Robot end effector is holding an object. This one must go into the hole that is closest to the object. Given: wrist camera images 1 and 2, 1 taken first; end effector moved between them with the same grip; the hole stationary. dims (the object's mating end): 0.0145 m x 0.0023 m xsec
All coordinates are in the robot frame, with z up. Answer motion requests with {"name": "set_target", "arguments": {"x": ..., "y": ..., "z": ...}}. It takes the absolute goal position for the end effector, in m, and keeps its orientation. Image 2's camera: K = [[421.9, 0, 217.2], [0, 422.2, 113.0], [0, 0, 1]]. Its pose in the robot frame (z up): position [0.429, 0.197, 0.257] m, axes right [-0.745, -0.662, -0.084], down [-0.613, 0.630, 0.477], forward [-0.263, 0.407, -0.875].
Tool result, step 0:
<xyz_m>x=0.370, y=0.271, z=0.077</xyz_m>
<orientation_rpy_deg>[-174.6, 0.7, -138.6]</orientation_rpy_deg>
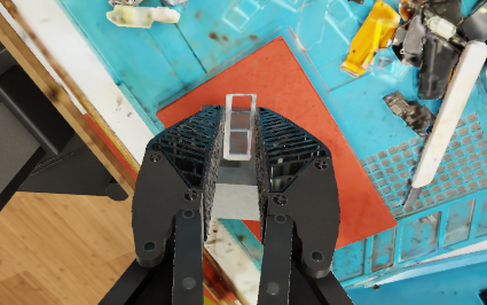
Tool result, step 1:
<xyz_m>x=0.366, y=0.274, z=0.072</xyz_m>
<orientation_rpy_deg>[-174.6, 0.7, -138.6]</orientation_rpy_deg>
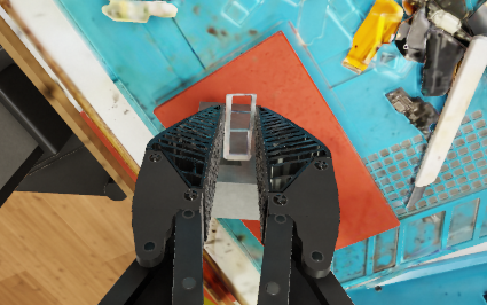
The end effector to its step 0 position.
{"name": "set_target", "arguments": {"x": 0.370, "y": 0.271, "z": 0.077}}
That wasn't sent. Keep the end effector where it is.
{"name": "set_target", "arguments": {"x": 0.366, "y": 0.274, "z": 0.072}}
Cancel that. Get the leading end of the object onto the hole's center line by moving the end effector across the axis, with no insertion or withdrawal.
{"name": "set_target", "arguments": {"x": 0.371, "y": 0.278, "z": 0.071}}
